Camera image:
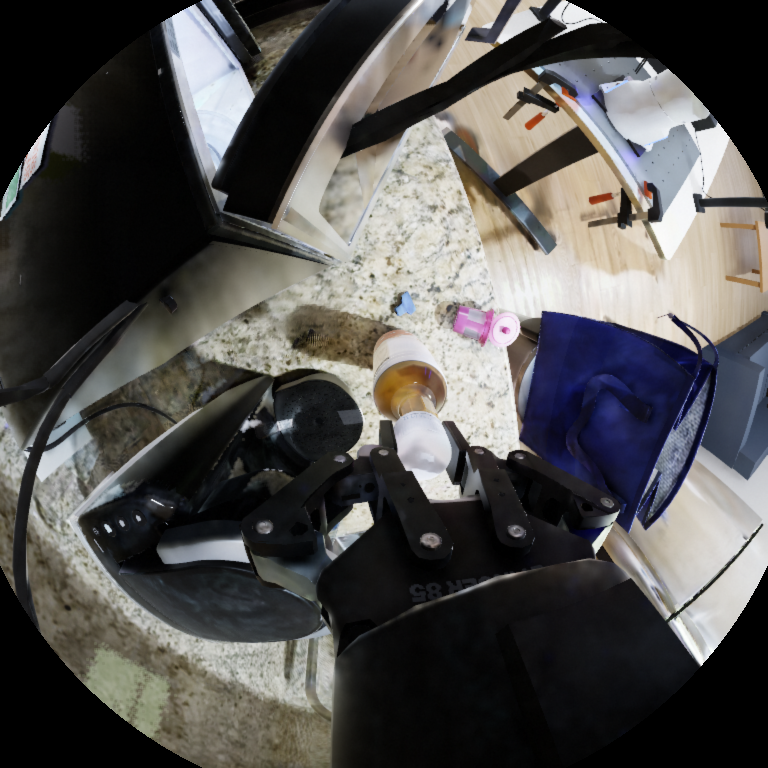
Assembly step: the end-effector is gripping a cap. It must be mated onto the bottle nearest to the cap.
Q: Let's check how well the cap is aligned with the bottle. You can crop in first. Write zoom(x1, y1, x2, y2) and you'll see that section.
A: zoom(340, 360, 480, 500)
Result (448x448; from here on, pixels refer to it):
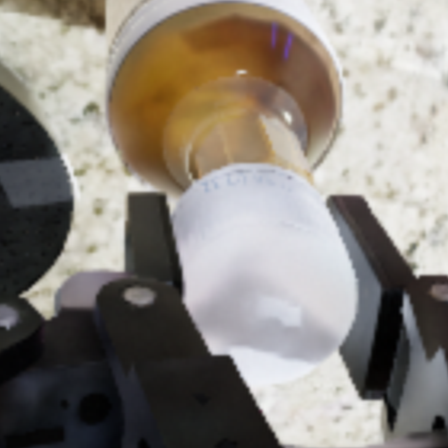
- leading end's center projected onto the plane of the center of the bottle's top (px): [227, 158]
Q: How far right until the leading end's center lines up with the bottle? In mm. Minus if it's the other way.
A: 4.5
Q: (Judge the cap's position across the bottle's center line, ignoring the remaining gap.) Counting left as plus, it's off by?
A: 4.5 mm
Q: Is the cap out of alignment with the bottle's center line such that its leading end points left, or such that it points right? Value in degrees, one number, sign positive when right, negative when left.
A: 1
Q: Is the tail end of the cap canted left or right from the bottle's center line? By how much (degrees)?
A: left, 1 degree
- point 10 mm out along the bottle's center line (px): [270, 230]
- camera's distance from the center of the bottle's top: 20.5 cm
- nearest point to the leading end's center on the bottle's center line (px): [290, 297]
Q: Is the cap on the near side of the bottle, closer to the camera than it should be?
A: Yes
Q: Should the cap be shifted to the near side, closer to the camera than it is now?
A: No
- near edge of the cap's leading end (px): [227, 165]
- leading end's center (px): [249, 243]
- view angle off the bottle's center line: 30 degrees
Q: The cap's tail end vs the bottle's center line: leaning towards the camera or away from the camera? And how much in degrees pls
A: towards, 6 degrees
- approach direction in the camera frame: [-0.03, -0.35, 0.94]
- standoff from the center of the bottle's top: 34.9 mm
